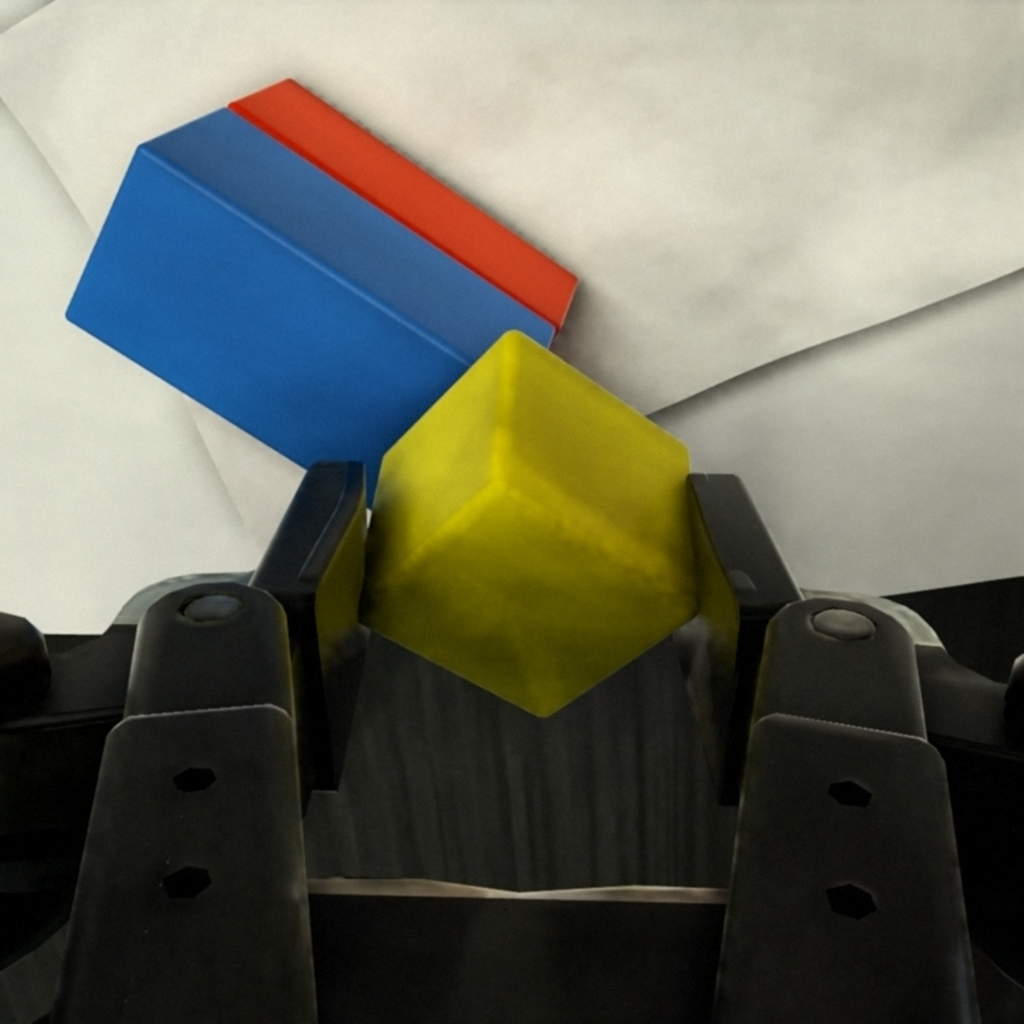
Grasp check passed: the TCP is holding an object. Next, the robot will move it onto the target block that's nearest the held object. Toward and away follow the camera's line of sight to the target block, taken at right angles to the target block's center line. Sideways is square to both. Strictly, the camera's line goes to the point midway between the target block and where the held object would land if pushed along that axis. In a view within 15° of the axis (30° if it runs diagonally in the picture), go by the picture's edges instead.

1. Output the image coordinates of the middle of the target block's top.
[290, 359]

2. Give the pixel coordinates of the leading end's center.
[534, 449]

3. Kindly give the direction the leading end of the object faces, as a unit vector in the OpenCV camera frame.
[0.06, -0.70, 0.71]

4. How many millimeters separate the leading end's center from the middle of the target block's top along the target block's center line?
7.7 mm

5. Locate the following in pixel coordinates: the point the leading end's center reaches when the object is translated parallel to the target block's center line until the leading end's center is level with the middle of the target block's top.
[543, 425]

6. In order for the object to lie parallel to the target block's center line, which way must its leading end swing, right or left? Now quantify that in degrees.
Right, 13.0°

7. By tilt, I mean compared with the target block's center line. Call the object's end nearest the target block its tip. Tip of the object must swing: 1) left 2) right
2

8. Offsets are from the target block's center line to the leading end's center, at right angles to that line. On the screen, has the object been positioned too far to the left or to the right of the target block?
It has been positioned too far to the right.

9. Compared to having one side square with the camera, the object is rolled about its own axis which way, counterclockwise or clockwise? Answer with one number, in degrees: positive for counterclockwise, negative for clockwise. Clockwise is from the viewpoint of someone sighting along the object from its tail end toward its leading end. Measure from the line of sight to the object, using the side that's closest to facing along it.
-36.0

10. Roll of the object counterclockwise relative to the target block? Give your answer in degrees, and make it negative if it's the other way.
-7.8

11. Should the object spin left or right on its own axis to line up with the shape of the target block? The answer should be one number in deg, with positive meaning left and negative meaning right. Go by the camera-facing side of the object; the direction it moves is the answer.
7.8

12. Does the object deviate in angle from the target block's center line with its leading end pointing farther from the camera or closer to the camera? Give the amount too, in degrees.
Closer, 11.2°

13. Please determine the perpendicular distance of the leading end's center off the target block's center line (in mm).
34.8 mm

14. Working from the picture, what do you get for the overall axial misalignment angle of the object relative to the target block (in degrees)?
17.1°
